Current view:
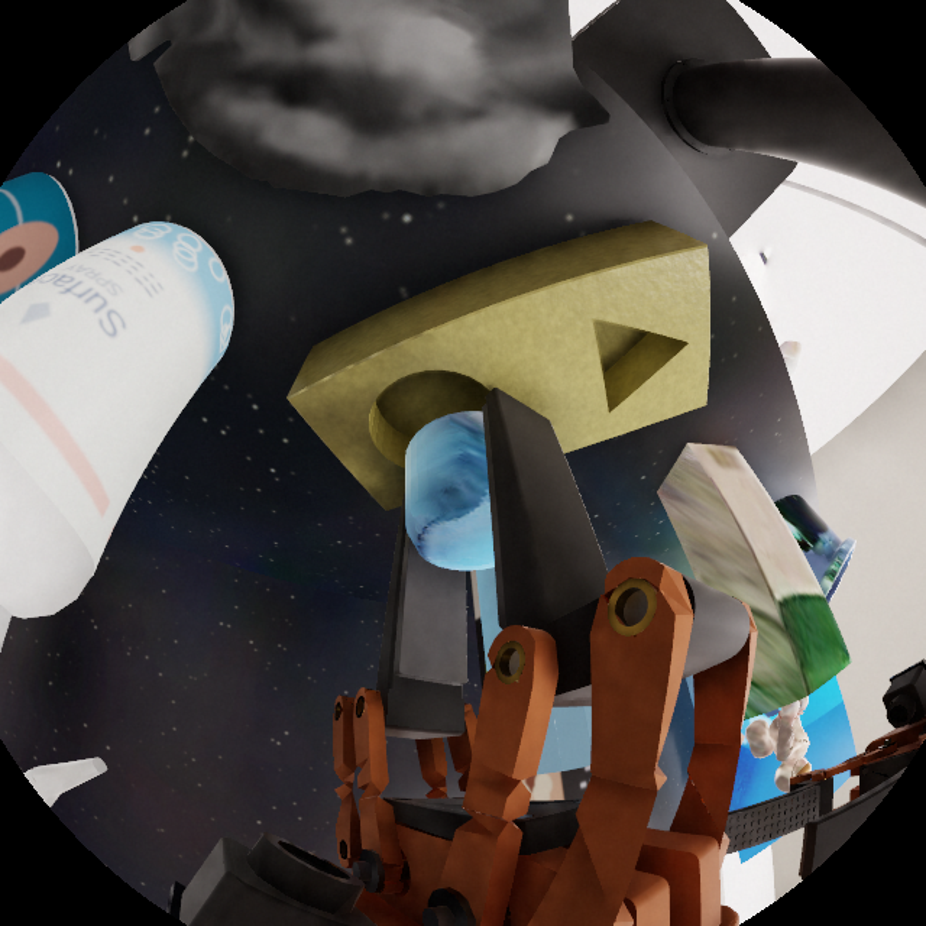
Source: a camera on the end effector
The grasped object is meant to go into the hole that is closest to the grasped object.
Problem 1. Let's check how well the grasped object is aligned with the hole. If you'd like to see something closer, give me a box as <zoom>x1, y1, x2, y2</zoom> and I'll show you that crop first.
<zoom>300, 290, 620, 610</zoom>
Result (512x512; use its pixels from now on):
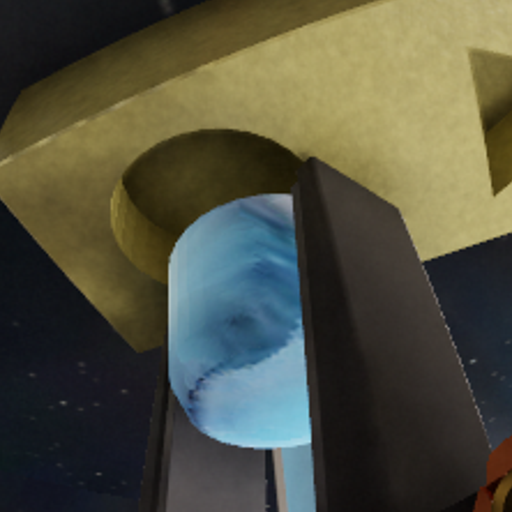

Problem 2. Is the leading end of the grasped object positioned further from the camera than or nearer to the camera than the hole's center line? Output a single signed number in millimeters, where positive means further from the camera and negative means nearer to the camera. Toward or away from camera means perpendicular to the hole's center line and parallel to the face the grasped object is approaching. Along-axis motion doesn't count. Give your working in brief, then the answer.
Leading end at (267, 271), hole at (217, 220)
Gap along the axis ≈ 4.0 mm
Pushed straight in, it lands at (265, 257)
Its miss has a component of 40.1 px further from the camera
Scale that way ≈ 3.8 px/mm
Offset = 40.1 / 3.8 = 10.6 mm
So: 10.6

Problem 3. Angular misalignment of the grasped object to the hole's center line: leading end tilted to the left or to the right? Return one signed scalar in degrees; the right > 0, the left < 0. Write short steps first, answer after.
Leading end at (267, 271)
30 mm back along its center line: (285, 401)
If it were straight, that would be at (282, 400)
The difference has a component of 3.8 px to the right
At about 6.07 px/mm, that's 3.8 / 6.07 = 0.6 mm
Its rear end leans asin(0.6 / 30) = 1° that way, so its leading end points to the left
So: -1

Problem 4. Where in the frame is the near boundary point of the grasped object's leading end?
(264, 194)

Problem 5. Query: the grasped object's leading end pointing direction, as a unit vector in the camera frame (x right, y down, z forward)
[-0.10, -0.72, 0.68]
